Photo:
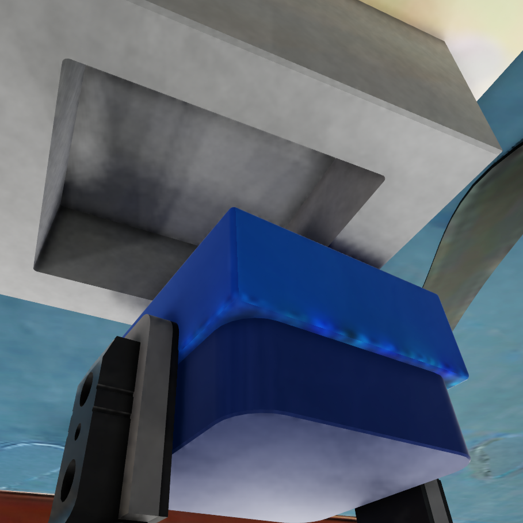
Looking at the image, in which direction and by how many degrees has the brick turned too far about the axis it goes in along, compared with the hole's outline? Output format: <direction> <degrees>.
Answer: clockwise 10
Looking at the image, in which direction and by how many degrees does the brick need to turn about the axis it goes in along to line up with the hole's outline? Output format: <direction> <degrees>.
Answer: counterclockwise 10
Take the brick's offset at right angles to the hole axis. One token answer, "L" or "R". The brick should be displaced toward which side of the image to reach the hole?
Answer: L
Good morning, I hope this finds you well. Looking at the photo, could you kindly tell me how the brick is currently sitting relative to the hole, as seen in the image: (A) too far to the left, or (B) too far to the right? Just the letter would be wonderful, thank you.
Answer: B
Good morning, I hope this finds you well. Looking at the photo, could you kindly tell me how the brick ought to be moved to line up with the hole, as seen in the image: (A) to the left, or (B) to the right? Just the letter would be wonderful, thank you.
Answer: A
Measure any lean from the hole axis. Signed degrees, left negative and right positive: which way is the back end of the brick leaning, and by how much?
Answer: +4°
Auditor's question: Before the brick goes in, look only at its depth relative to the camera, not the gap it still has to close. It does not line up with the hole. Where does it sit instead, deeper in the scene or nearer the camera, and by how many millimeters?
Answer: Deeper in the scene, 27.7 mm
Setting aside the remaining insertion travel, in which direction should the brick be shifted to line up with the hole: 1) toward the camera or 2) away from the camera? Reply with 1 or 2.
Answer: 1
